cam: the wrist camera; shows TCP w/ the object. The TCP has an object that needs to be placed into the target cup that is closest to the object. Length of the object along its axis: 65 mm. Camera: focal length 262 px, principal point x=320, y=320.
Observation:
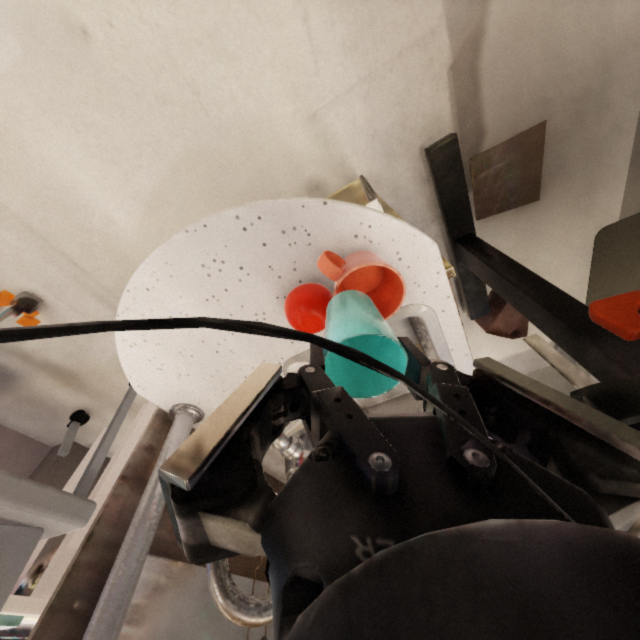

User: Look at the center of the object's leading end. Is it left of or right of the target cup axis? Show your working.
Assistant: Leading end at x=350, y=310, target cup at x=369, y=297
Gap along the axis ≈ 11.1 mm
Pushed straight in, it lands at x=348, y=303
Its miss has a component of 21.9 px left
Scale that way ≈ 1.26 px/mm
Offset = 21.9 / 1.26 = 17.4 mm
Answer: Left
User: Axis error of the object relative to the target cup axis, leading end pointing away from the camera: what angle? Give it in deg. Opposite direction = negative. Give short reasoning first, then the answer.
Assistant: Leading end at x=350, y=310
50 mm back along its center line: x=360, y=351
If it were straight, that would be at x=360, y=357
The difference has a component of 4.9 px closer to the camera
At about 1.16 px/mm, that's 4.9 / 1.16 = 4.2 mm
Its rear end leans asin(4.2 / 50) = 5° that way, so its leading end points farther from the camera
Answer: 5
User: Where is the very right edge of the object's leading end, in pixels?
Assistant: x=373, y=304
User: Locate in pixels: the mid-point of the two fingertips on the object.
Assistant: x=357, y=347
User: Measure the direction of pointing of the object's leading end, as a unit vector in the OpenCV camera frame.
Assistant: [-0.02, -0.53, 0.85]
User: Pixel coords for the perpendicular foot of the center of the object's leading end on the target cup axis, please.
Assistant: x=372, y=304
